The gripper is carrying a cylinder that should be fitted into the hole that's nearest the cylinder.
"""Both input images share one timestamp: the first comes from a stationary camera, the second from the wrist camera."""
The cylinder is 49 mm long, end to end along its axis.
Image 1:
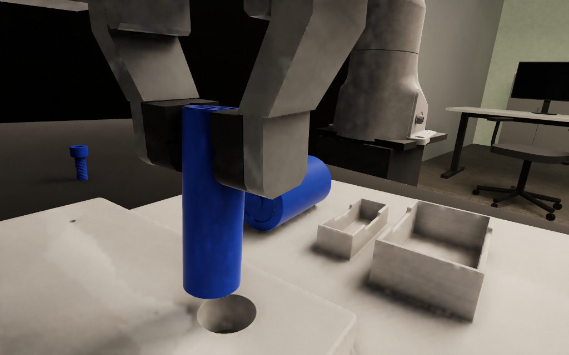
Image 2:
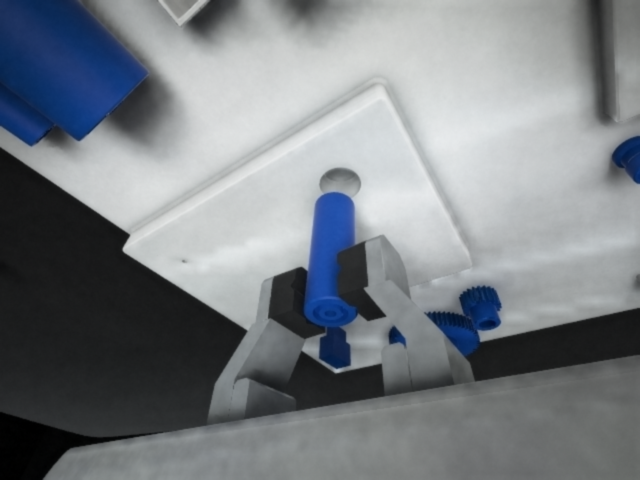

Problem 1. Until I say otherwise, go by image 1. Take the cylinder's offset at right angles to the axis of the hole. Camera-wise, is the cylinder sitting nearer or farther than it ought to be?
farther
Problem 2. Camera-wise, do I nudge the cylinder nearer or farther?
nearer
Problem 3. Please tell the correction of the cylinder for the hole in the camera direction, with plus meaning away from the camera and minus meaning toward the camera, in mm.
-1.2 mm
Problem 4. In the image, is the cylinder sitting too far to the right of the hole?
No
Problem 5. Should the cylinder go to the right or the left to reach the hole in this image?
The right
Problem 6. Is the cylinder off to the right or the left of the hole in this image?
The left
